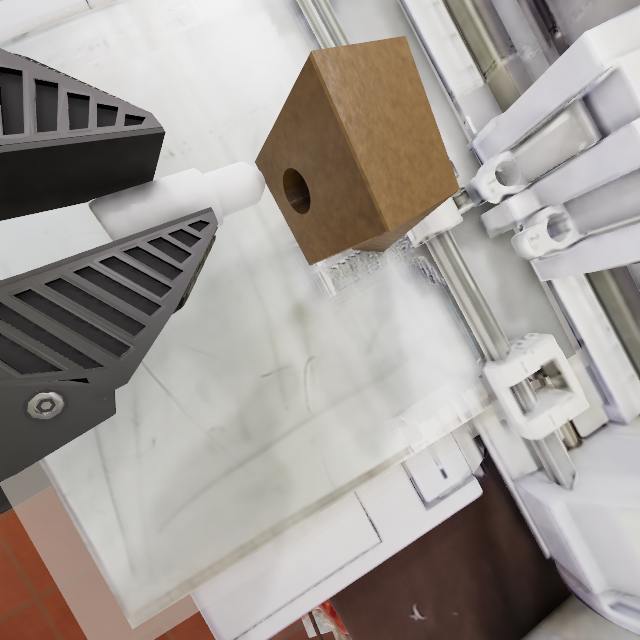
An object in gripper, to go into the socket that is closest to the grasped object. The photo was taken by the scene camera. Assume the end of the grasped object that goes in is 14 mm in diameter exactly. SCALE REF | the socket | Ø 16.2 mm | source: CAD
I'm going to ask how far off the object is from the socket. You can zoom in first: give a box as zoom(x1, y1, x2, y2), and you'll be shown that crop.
zoom(110, 40, 370, 300)
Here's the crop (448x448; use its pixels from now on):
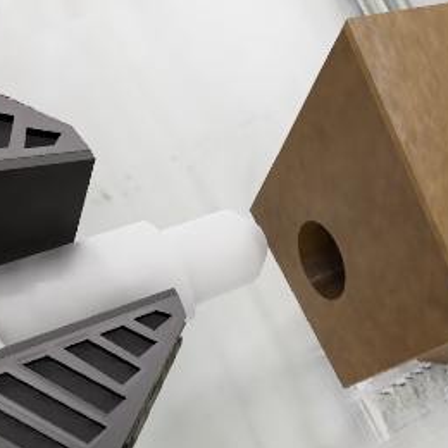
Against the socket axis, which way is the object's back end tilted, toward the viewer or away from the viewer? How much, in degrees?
1 degree toward
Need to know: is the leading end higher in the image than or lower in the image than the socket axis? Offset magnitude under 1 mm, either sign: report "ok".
Higher
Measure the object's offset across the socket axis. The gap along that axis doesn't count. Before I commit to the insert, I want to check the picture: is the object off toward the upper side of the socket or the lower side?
It's off toward the upper side in the picture.
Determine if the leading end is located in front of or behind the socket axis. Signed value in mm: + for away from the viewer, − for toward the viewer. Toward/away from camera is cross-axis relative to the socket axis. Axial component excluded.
6.7
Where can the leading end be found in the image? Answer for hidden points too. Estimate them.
(259,239)
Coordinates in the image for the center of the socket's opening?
(320,262)
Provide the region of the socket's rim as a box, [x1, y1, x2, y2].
[297, 220, 345, 300]
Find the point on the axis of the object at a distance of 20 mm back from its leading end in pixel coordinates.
(174,271)
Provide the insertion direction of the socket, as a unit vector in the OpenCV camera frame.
[0.75, -0.52, 0.41]
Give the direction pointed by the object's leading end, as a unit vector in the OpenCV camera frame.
[0.73, -0.53, 0.43]
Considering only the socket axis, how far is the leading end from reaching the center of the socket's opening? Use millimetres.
8.2 mm
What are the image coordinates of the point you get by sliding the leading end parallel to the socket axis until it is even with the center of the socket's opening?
(291,227)
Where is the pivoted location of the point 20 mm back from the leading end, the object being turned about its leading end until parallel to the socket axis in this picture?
(173,272)
